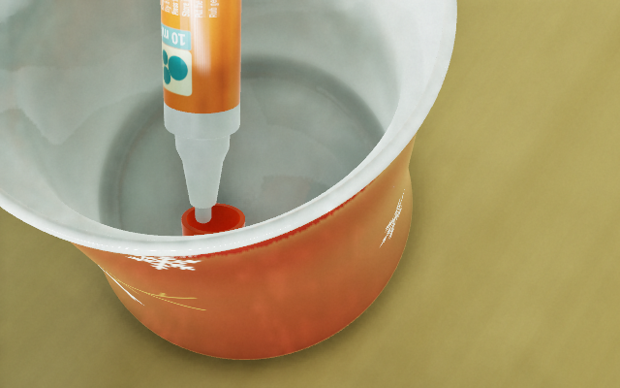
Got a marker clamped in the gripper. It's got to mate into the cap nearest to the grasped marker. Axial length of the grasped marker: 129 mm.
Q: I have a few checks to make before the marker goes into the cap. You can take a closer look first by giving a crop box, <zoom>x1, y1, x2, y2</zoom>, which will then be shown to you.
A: <zoom>140, 100, 300, 260</zoom>
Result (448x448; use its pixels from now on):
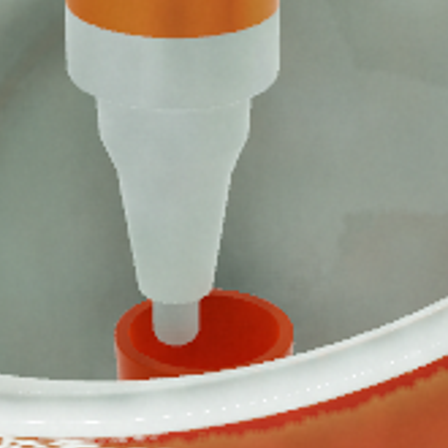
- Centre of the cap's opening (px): (204, 331)
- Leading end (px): (176, 339)
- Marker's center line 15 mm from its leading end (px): (174, 179)
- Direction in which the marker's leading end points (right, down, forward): [-0.06, 0.89, 0.46]
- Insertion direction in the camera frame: [-0.06, 0.89, 0.46]
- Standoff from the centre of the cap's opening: 0.1 mm
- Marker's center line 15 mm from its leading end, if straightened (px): (174, 179)
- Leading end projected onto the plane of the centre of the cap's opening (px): (176, 340)
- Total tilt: 0 deg
